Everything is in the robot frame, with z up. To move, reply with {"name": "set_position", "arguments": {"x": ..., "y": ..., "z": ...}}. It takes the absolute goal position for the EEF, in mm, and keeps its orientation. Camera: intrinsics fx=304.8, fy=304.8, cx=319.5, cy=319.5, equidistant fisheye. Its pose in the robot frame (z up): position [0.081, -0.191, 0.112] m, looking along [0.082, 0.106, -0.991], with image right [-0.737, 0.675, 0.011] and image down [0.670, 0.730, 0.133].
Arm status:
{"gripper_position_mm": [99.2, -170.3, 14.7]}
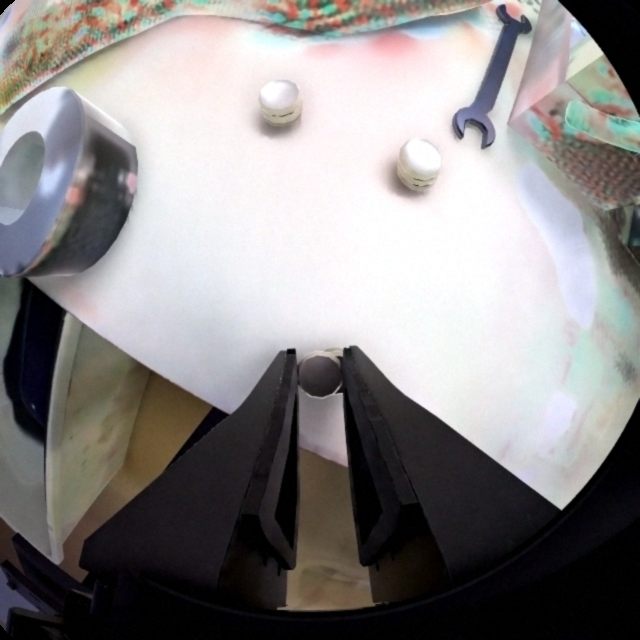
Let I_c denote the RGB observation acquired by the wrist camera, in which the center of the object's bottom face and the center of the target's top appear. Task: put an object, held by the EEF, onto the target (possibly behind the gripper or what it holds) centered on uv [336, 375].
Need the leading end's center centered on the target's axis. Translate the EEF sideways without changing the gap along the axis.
{"name": "set_position", "arguments": {"x": 95.8, "y": -164.9, "z": 14.7}}
